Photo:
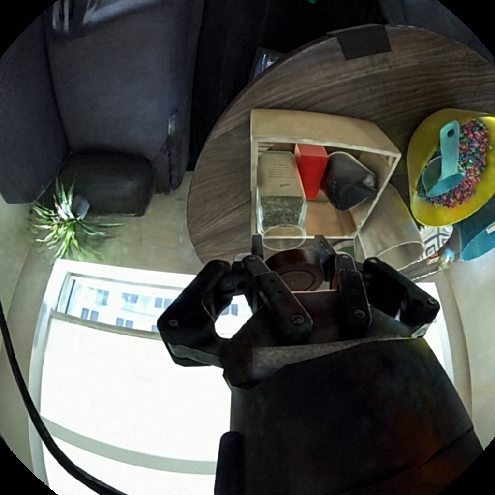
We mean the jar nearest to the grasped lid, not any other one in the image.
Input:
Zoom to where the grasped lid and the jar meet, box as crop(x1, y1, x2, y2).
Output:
crop(250, 210, 350, 310)
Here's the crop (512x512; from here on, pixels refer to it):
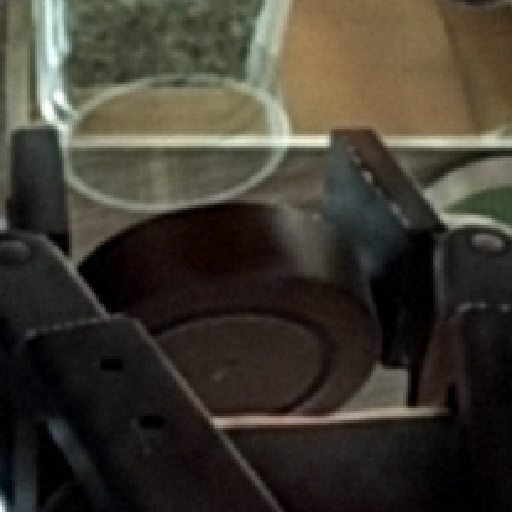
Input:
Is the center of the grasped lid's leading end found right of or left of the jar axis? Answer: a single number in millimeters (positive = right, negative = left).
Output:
3.4
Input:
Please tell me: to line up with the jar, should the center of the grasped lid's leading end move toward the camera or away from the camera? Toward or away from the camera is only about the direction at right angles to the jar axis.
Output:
Away
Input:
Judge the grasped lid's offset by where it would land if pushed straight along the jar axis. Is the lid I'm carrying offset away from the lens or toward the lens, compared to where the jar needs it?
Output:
It's offset toward the lens.
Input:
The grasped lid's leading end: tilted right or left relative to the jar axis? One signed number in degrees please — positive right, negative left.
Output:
-1.7
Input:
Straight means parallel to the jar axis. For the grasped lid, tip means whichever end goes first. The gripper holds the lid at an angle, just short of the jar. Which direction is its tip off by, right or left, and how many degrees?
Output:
Left, 1.7 degrees
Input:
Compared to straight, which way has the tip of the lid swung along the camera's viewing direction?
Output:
Away from the camera
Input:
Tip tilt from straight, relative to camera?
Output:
10.3° away from the camera.
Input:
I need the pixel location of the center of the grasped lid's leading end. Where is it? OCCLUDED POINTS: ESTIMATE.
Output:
x=213, y=304
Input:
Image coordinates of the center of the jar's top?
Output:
x=173, y=147
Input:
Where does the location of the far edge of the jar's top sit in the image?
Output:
x=181, y=209
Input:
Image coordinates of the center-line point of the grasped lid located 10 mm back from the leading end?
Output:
x=222, y=361
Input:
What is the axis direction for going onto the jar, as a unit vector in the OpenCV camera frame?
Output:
[0.00, -0.84, 0.54]
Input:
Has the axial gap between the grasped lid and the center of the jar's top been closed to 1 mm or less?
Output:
No
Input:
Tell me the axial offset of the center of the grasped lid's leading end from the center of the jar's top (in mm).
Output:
30.8 mm
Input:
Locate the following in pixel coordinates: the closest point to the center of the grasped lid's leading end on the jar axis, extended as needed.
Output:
x=191, y=320
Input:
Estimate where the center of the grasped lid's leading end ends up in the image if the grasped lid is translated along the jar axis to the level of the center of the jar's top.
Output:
x=192, y=129
